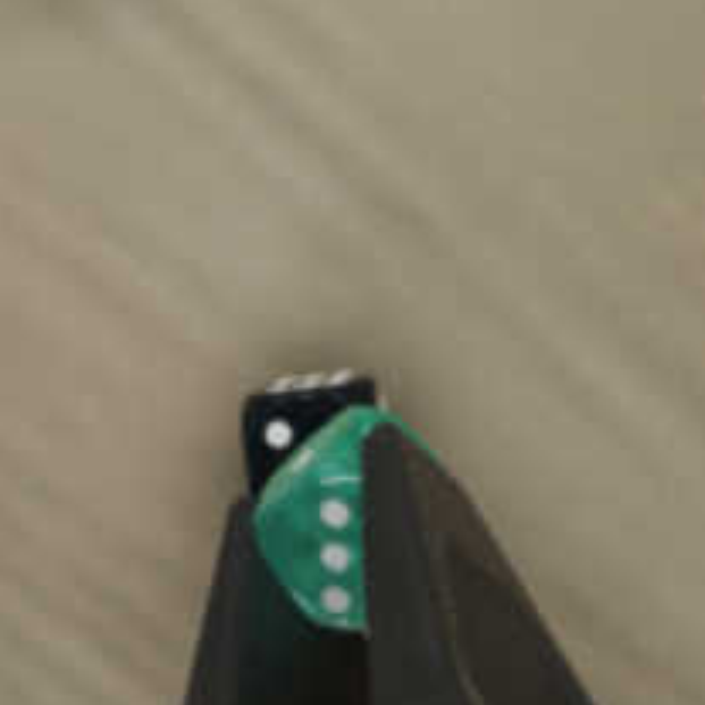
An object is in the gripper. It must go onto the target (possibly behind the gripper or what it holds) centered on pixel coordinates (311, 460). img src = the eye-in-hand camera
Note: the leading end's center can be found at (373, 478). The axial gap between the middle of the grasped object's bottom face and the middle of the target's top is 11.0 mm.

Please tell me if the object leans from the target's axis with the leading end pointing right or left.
Right

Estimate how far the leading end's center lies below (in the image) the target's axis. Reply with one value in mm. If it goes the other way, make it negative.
-0.4

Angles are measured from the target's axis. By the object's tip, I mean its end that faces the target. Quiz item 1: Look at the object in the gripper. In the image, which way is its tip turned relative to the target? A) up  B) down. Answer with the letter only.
A

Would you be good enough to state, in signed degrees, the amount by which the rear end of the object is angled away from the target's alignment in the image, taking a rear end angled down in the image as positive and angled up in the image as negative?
+18°
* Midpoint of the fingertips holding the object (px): (356, 492)
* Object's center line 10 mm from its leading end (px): (347, 533)
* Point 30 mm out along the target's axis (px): (268, 524)
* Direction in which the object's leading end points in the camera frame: [0.22, -0.24, 0.95]
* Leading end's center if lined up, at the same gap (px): (297, 481)
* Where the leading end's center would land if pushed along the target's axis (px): (382, 457)
